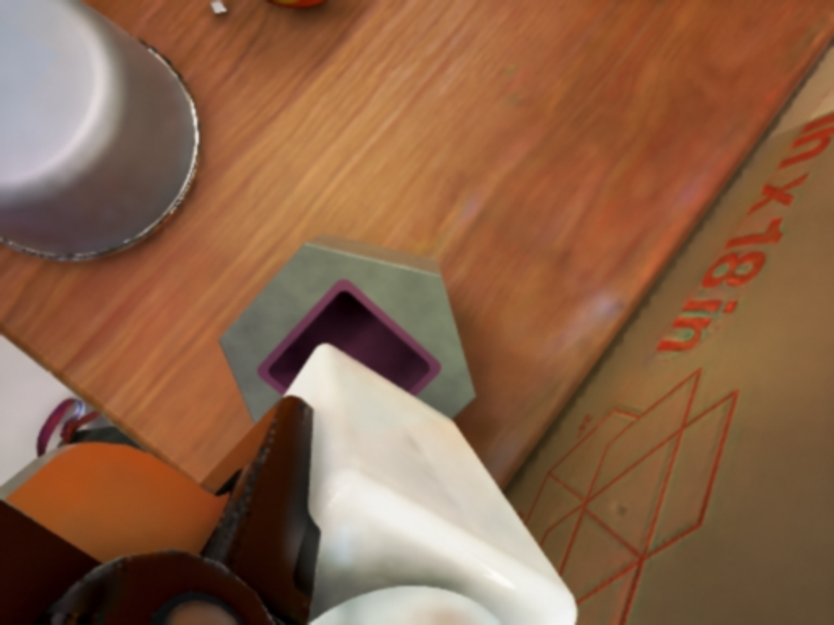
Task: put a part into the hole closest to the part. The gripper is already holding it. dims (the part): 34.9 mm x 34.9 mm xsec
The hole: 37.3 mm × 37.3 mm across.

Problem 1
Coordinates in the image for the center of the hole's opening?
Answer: (349, 369)
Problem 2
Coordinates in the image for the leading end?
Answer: (346, 453)
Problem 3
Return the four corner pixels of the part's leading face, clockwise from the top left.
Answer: (321, 338), (458, 423), (370, 562), (223, 486)
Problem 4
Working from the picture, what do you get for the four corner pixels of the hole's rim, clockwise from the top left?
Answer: (343, 287), (433, 367), (354, 444), (265, 371)
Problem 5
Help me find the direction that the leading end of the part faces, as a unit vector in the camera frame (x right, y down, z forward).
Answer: [-0.21, -0.06, 0.98]
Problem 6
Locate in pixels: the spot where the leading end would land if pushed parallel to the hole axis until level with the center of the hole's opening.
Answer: (369, 365)
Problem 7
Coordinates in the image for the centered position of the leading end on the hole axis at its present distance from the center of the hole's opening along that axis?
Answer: (316, 459)
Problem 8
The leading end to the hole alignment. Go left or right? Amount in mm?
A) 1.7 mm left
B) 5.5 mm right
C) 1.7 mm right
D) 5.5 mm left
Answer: D
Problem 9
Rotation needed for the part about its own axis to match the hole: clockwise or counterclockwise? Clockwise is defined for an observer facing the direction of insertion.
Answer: clockwise
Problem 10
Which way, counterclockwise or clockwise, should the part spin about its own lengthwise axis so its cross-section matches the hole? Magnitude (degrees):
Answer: clockwise, 8°
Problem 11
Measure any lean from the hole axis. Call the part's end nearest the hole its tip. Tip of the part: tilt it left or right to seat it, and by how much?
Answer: Right by 8°
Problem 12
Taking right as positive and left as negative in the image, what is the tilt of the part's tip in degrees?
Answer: -8°
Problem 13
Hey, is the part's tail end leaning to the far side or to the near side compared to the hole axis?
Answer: near side
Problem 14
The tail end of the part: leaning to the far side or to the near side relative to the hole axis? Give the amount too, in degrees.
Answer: near side, 14°
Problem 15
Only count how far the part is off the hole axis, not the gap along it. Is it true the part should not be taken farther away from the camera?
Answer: No
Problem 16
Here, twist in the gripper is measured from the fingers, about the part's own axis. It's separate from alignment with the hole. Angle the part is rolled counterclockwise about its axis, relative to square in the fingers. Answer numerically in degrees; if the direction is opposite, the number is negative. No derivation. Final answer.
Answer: 10
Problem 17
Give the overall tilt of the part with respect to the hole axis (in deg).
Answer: 16°
